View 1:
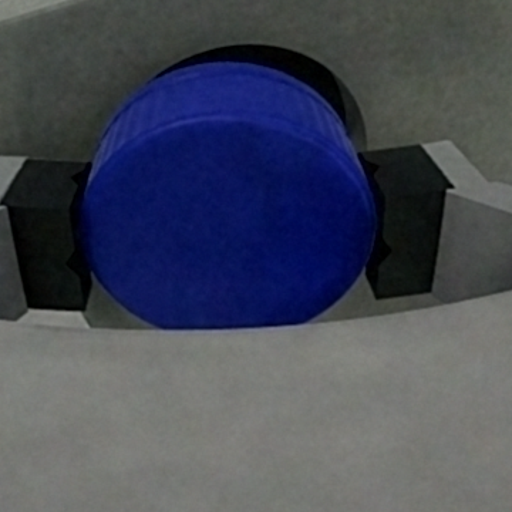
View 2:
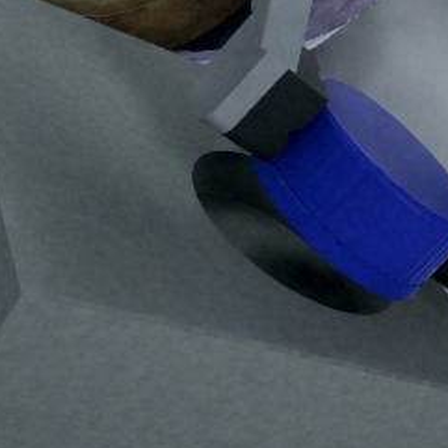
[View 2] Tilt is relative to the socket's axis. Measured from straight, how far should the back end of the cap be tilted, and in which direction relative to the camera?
4°, toward the camera
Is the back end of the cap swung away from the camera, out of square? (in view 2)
Yes
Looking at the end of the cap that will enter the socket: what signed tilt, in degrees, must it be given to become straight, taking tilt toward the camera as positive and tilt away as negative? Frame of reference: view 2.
-4°
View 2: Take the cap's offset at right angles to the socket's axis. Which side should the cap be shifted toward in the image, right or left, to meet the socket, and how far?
Left, 4.2 mm
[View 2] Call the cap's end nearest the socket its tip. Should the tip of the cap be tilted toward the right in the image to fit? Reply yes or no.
yes
